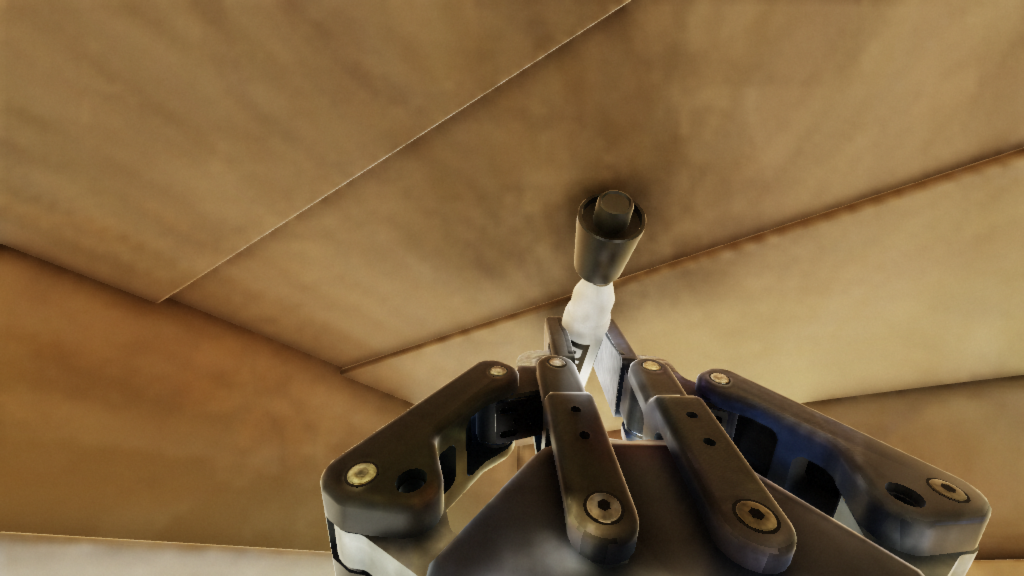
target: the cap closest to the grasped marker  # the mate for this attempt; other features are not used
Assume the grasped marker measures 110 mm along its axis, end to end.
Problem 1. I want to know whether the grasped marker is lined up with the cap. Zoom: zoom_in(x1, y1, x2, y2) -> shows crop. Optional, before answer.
zoom_in(550, 220, 680, 350)
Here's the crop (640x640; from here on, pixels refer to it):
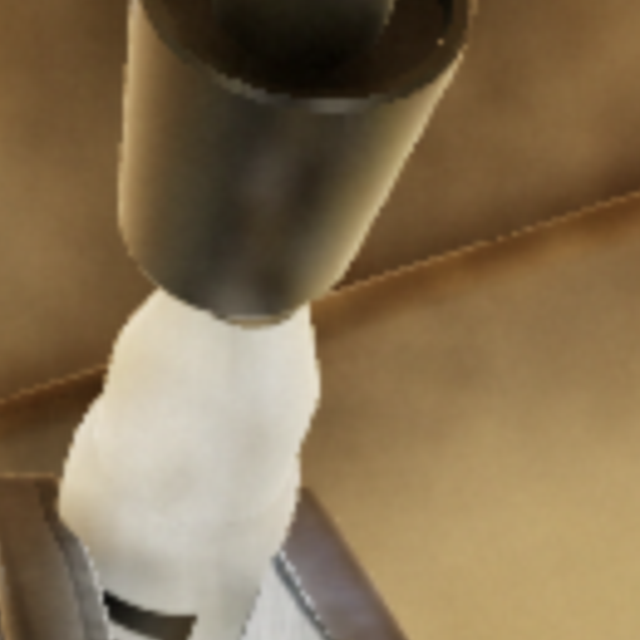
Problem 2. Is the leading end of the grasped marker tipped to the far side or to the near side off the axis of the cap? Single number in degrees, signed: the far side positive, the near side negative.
4
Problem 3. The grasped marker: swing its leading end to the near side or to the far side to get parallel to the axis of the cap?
near side
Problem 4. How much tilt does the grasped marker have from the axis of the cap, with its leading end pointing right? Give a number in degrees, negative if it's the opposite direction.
1
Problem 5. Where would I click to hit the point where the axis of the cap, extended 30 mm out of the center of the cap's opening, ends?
(168, 460)
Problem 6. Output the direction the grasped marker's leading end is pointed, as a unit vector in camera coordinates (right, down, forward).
[0.04, -0.62, -0.78]
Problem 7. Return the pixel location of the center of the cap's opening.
(235, 223)
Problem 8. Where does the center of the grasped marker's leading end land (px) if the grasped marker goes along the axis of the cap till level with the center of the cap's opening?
(254, 249)
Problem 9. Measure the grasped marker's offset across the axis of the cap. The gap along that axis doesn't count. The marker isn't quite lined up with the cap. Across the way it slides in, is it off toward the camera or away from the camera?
toward
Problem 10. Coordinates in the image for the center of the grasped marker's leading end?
(245, 281)
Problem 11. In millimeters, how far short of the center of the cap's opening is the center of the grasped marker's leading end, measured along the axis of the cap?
3.5 mm
